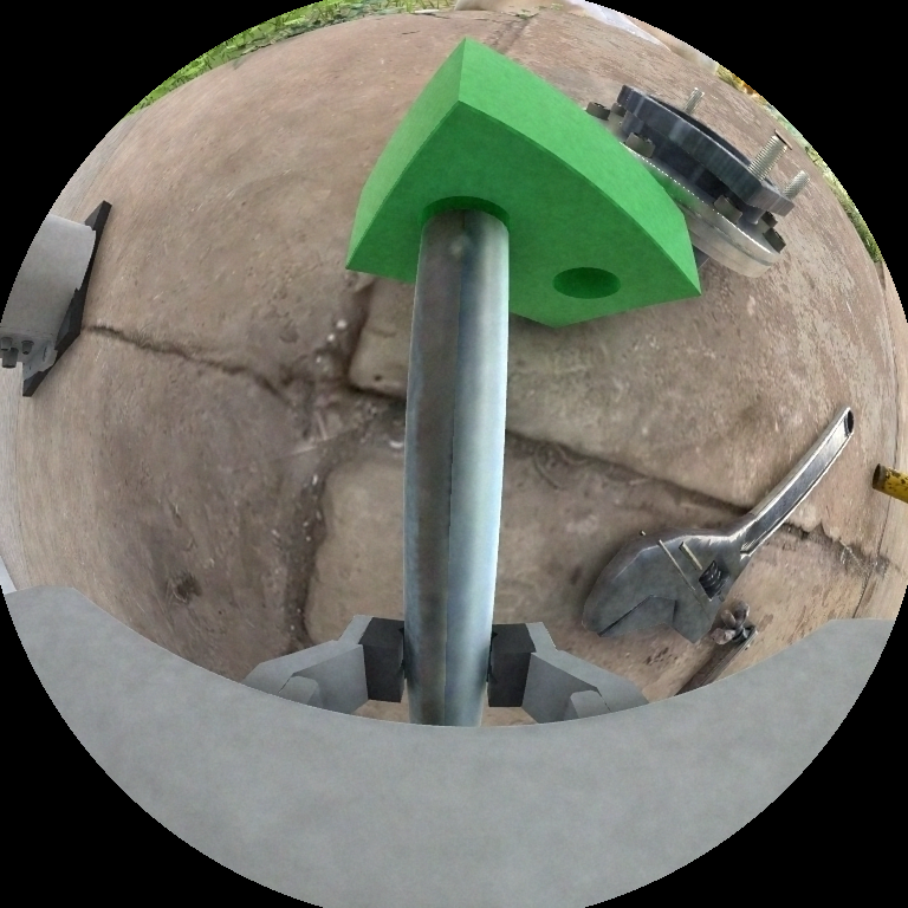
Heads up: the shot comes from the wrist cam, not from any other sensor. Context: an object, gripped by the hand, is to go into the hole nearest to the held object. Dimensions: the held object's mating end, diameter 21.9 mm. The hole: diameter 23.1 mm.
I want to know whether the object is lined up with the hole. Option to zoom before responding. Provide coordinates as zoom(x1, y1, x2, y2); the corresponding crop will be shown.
zoom(130, 90, 650, 610)
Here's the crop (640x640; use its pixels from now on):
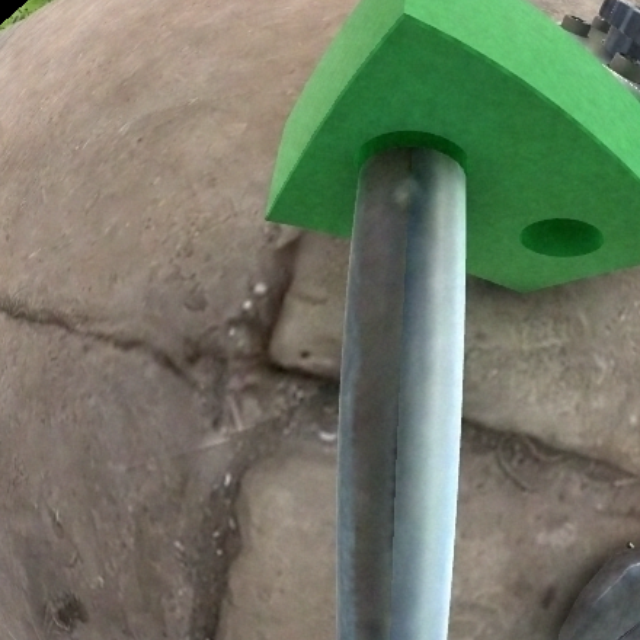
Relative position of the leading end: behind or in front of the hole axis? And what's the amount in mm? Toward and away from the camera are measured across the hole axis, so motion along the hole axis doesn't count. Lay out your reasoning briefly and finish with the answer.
Leading end at (412, 176), hole at (412, 166)
Gap along the axis ≈ 0.7 mm
Pushed straight in, it lands at (412, 173)
Its miss has a component of 7.4 px away from the viewer
Scale that way ≈ 2.74 px/mm
Offset = 7.4 / 2.74 = 2.7 mm
Answer: Behind, 2.7 mm
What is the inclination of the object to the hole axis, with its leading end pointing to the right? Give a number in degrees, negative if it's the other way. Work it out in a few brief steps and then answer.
Leading end at (412, 176)
50 mm back along its center line: (403, 418)
If it were straight, that would be at (399, 418)
The difference has a component of 4.4 px to the right
At about 5.64 px/mm, that's 4.4 / 5.64 = 0.8 mm
Its rear end leans asin(0.8 / 50) = 1° that way, so its leading end points to the left
Answer: -1
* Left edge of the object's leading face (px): (359, 175)
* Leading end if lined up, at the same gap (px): (412, 169)
